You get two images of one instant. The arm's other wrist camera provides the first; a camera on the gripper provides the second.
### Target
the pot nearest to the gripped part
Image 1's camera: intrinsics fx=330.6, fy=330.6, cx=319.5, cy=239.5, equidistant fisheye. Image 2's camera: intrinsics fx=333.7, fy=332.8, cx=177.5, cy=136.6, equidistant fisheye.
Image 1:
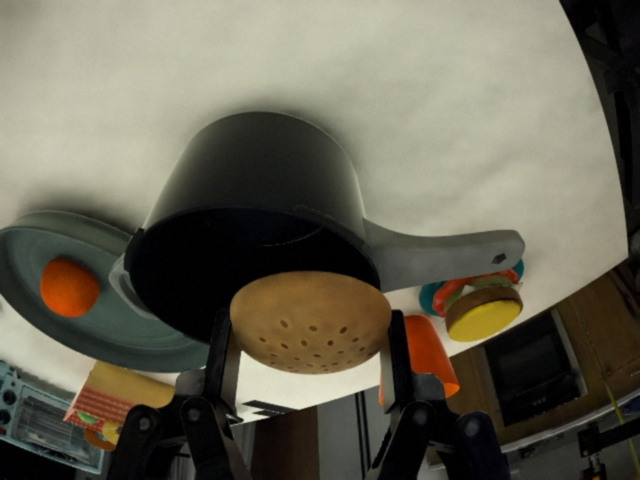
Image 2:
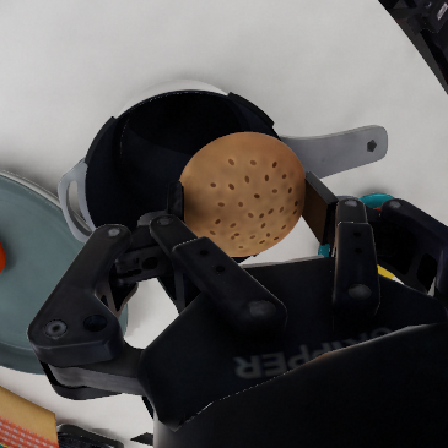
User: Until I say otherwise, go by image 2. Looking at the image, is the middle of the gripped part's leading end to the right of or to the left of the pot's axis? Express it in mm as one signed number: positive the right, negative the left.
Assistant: +25.9

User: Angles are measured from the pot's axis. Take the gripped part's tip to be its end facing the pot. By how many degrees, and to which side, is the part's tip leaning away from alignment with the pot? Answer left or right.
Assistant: 4 degrees, right

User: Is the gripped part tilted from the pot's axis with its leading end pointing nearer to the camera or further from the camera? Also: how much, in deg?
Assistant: nearer, 1°
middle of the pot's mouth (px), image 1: (251, 300)
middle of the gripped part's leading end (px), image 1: (310, 316)
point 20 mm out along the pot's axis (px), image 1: (247, 341)
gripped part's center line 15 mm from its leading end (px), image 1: (308, 349)
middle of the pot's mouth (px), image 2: (190, 195)
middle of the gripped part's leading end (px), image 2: (241, 194)
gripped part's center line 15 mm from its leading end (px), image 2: (246, 208)
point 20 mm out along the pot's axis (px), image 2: (192, 213)
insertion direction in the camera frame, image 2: [-0.04, -0.27, 0.96]
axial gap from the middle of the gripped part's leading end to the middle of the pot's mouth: 9.6 mm
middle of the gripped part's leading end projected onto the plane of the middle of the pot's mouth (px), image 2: (237, 186)
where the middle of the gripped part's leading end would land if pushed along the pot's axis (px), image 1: (310, 297)

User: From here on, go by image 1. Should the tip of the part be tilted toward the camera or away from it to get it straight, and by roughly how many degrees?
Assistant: Away from the camera, 2°

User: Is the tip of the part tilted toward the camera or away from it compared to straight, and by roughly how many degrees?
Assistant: Toward the camera, 2°
